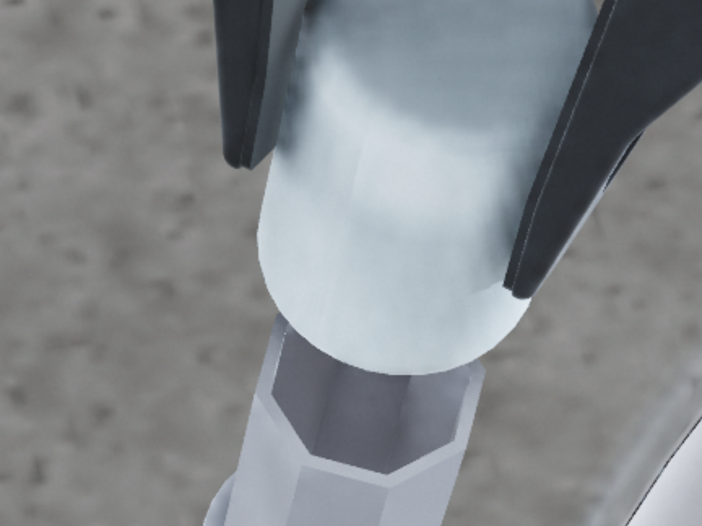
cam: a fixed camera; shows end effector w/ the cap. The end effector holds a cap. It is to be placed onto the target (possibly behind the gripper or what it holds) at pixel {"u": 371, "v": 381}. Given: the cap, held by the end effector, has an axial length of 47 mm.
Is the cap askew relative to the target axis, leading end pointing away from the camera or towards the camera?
Towards

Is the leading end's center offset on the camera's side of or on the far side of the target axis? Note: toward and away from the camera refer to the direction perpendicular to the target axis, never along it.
Far side

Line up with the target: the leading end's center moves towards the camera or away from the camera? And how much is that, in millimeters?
12 mm towards

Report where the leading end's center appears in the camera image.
x=395, y=260

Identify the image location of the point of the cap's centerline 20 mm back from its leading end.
x=421, y=162

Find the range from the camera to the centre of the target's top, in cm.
53.7 cm

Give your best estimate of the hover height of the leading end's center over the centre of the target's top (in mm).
4

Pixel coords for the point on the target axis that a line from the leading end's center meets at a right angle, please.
x=375, y=364

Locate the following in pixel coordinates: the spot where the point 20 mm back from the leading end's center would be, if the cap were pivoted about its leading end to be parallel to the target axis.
x=419, y=174

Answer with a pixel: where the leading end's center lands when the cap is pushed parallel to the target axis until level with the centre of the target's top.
x=390, y=279
